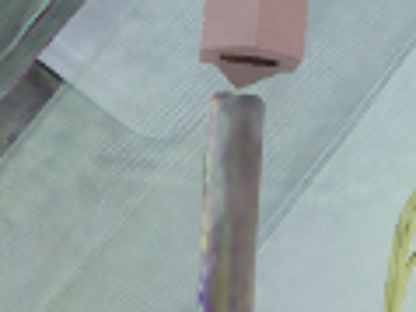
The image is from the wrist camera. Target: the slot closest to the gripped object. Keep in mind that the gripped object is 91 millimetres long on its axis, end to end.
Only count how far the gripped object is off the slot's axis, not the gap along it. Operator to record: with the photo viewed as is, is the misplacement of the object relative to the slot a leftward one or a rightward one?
Leftward
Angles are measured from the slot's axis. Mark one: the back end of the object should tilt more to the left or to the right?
left
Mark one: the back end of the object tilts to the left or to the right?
right
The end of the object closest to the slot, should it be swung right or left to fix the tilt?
It should be swung right.
